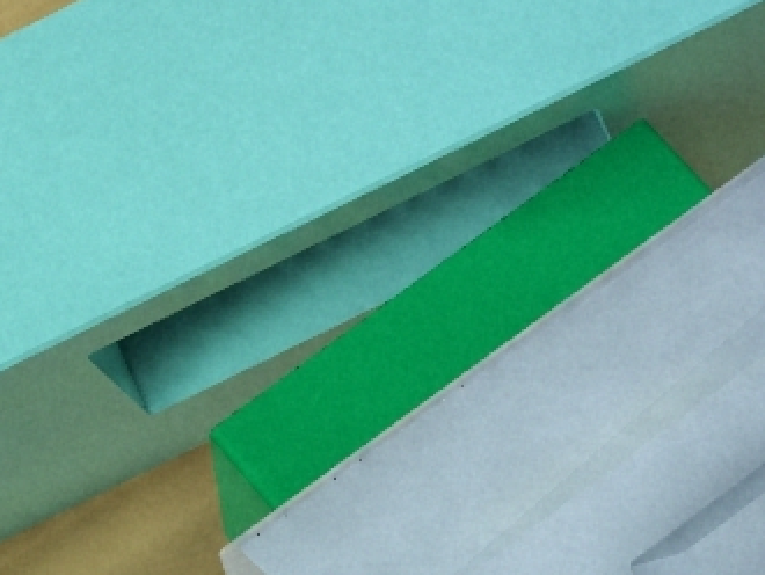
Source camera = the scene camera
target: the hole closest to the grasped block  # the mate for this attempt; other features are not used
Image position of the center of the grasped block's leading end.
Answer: (431, 329)
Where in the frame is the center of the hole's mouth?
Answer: (365, 267)
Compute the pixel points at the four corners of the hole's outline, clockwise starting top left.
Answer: (85, 356), (597, 107), (629, 183), (150, 415)
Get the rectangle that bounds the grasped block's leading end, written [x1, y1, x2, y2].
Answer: [207, 114, 644, 537]
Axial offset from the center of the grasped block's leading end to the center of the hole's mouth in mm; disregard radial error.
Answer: 10.9 mm
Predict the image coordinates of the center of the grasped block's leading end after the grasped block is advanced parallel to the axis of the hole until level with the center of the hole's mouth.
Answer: (393, 248)
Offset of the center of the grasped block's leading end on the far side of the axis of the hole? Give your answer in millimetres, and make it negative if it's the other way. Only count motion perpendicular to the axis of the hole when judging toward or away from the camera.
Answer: -2.2
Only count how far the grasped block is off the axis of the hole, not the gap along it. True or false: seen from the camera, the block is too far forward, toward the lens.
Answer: True
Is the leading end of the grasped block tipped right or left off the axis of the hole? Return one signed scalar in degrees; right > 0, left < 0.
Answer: -15
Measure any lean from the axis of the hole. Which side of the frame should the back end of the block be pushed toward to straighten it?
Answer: Left
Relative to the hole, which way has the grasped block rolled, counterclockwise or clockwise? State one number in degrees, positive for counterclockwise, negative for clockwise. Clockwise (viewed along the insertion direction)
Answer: -13
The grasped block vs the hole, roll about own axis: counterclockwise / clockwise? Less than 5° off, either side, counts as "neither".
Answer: Clockwise
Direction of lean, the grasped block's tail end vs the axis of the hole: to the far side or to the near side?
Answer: Near side
